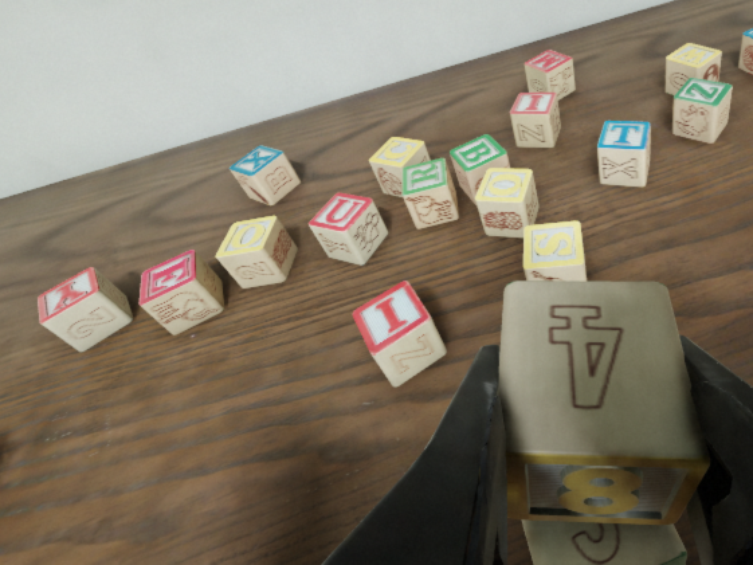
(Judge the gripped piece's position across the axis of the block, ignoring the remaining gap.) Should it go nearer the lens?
Yes
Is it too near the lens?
No
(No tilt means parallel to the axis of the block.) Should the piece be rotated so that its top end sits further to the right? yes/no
no
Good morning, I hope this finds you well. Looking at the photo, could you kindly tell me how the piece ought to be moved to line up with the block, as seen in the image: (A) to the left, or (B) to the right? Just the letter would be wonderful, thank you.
A
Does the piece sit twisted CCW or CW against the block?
It sits twisted 20° CW.
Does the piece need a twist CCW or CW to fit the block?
It needs a 20° twist CCW.
